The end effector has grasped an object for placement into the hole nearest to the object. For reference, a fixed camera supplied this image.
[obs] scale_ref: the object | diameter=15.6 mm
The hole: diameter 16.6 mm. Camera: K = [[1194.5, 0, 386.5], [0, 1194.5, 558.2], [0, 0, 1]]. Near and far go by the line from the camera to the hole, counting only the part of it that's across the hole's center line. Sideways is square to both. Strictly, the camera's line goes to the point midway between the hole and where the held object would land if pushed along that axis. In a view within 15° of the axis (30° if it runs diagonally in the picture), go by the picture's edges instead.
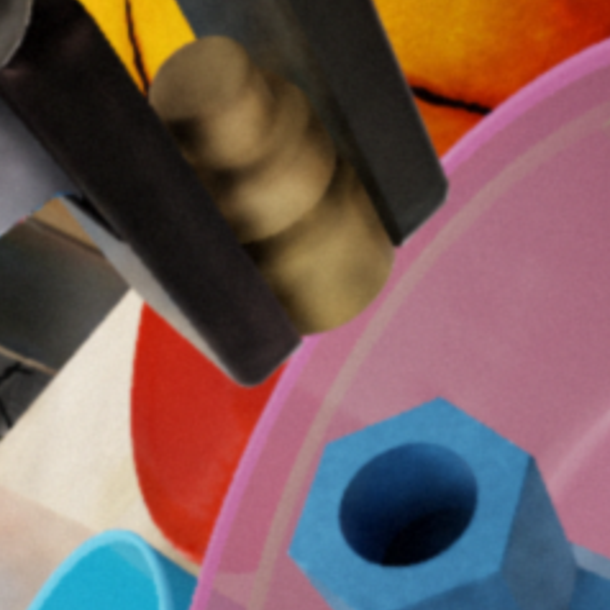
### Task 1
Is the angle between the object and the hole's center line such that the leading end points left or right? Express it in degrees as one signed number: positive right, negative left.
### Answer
3

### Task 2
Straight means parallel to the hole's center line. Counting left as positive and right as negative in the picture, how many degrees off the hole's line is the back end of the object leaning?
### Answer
3°

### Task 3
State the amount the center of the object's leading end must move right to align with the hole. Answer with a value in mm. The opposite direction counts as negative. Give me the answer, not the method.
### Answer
-4.0

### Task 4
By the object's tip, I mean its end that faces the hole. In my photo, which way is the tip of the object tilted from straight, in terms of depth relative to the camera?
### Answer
Away from the camera

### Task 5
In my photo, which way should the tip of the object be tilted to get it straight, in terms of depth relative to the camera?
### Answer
Toward the camera

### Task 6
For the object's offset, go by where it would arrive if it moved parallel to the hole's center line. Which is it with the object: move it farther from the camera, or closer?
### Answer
Move it closer to the camera, 4.0 mm.
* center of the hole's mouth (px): (407, 503)
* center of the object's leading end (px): (319, 268)
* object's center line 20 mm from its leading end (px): (222, 113)
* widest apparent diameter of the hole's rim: 146 px
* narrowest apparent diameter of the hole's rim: 117 px
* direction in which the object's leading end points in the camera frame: [0.33, 0.40, 0.86]
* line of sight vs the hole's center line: 38°

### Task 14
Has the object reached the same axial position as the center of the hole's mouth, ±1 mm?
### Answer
no
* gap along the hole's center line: 32.3 mm
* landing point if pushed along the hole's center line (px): (424, 461)
